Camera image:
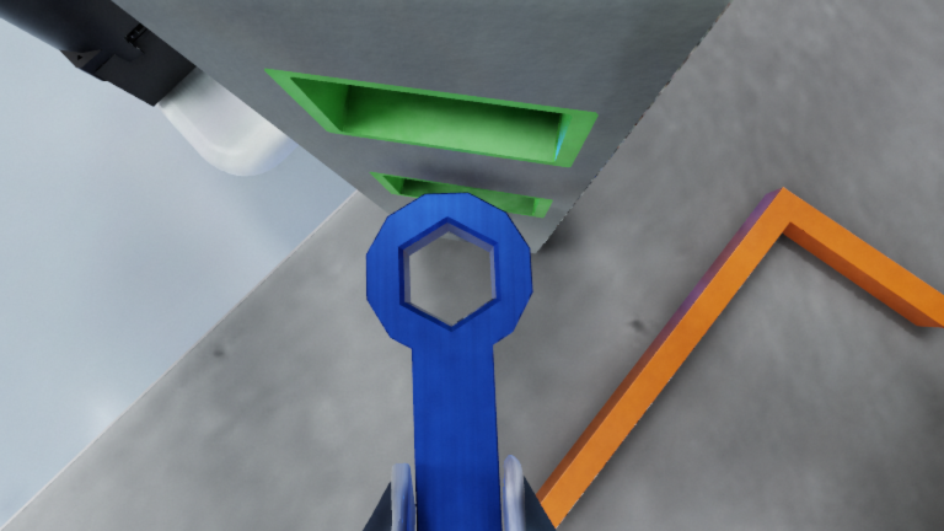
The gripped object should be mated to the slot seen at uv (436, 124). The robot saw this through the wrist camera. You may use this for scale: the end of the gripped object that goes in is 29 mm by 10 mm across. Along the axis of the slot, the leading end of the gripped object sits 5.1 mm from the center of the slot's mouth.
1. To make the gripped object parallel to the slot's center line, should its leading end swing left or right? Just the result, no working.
right

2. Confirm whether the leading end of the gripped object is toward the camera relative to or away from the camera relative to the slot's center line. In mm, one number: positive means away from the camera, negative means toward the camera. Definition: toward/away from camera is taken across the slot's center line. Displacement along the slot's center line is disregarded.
21.1

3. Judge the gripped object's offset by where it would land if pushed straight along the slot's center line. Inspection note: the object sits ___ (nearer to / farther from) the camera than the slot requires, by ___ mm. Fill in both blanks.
Farther from, 21.1 mm

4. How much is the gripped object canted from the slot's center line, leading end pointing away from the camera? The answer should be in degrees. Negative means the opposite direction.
3

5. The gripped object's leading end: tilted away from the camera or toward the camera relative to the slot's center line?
away

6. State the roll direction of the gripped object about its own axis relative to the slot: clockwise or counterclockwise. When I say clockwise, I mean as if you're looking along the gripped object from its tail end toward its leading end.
clockwise

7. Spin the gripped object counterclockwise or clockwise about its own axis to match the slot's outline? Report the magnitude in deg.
6° counterclockwise
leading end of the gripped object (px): (447, 200)
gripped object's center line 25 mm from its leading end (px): (452, 332)
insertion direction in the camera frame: [0.18, -0.98, 0.07]
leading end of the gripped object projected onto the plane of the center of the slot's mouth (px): (452, 174)
